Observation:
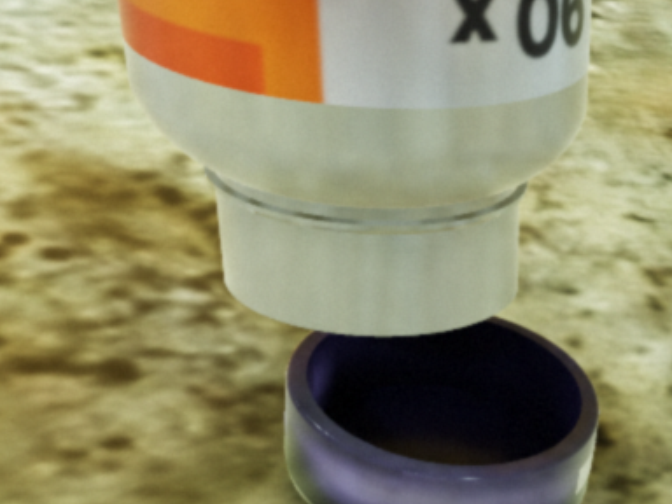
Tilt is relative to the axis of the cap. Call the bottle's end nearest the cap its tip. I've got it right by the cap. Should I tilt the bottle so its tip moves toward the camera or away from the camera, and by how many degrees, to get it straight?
Tip away from the camera, 8°
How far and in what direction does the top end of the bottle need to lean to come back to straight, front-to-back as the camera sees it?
8° toward the camera
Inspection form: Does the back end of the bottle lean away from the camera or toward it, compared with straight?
The back end leans 8° away from the camera.
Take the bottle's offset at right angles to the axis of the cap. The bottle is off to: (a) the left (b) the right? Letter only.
a
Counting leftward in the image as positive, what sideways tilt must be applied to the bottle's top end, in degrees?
-6°
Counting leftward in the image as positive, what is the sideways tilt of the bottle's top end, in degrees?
6°
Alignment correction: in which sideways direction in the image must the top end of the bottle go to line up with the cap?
Right
